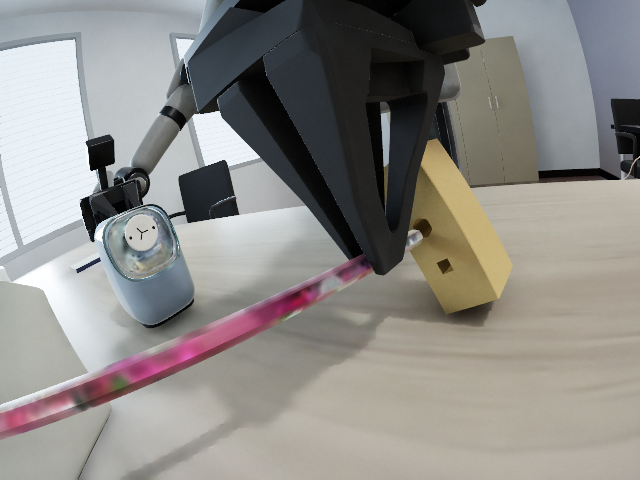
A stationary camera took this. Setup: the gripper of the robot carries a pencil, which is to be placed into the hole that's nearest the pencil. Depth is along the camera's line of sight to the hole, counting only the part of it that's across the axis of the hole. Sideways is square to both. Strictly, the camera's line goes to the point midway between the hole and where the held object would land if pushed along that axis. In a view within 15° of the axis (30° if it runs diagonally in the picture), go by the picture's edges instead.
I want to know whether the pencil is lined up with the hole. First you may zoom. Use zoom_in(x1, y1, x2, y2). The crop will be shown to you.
zoom_in(380, 160, 480, 260)
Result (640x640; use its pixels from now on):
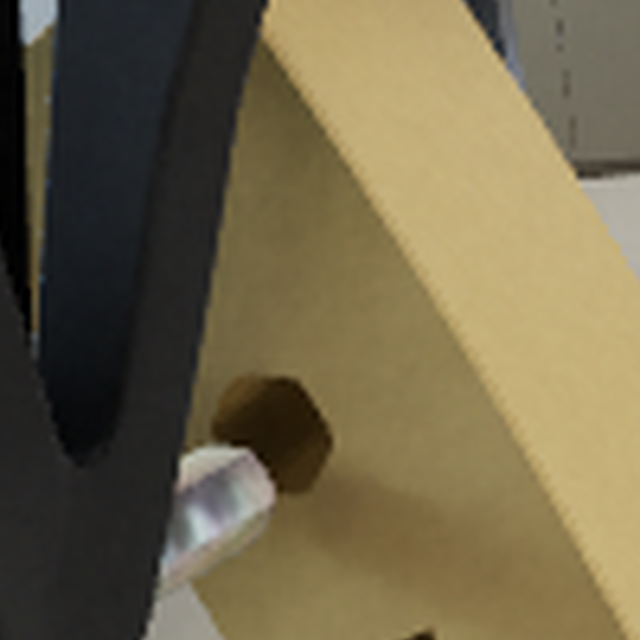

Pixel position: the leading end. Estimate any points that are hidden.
(234,492)

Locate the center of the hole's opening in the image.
(270,435)

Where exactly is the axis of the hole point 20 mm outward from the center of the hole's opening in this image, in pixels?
(131,546)

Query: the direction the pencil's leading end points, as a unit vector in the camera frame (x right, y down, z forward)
[0.73, -0.27, 0.63]

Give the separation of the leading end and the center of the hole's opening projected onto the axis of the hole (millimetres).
3 mm

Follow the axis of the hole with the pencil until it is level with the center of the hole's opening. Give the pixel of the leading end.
(253,477)

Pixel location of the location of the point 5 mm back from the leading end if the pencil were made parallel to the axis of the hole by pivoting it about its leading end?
(201,519)

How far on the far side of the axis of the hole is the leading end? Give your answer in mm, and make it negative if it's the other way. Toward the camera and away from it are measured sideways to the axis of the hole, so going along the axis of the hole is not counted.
+4

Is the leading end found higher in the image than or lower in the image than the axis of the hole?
Lower

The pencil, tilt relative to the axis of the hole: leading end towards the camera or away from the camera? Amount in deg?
Away, 4 degrees

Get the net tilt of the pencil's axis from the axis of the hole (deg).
7 degrees
